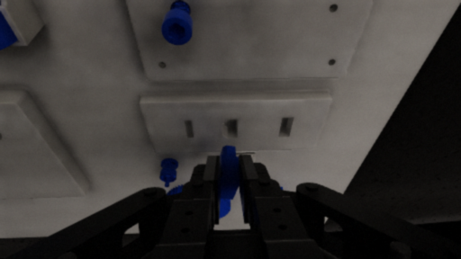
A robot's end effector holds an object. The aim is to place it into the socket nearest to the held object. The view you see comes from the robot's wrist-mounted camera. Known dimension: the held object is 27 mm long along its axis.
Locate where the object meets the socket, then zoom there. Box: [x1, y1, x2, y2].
[160, 100, 280, 220]
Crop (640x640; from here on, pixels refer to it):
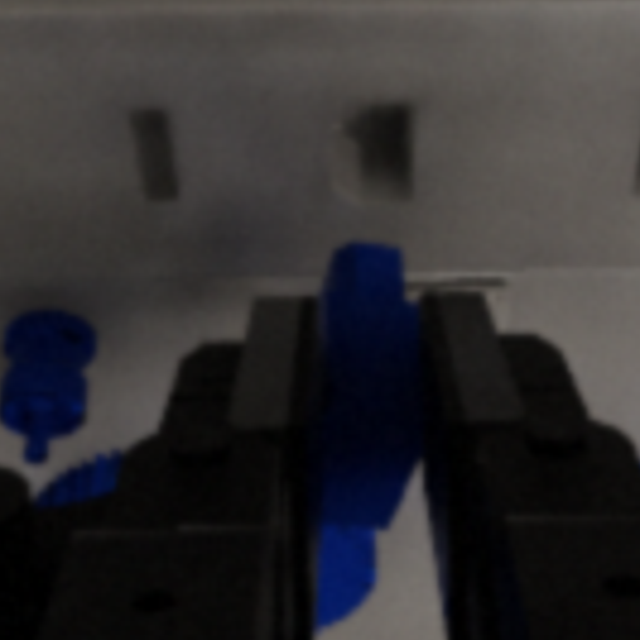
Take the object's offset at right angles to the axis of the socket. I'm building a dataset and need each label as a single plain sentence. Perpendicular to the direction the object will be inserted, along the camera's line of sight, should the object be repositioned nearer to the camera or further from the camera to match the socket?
It should be repositioned nearer to the camera.
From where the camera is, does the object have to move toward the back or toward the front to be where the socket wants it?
front
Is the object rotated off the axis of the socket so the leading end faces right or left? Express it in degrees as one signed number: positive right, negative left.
+0.2
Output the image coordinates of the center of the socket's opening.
(373, 157)
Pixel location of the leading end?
(353, 289)
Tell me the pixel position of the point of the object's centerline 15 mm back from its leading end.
(356, 386)
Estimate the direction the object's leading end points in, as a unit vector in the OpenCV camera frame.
[-0.04, -0.68, 0.74]
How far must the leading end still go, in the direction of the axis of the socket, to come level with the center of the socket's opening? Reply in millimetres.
14.9 mm
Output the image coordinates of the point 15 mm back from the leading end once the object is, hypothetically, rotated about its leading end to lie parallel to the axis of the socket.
(357, 393)
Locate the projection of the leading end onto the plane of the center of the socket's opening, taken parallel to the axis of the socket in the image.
(349, 197)
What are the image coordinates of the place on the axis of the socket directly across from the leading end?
(379, 250)
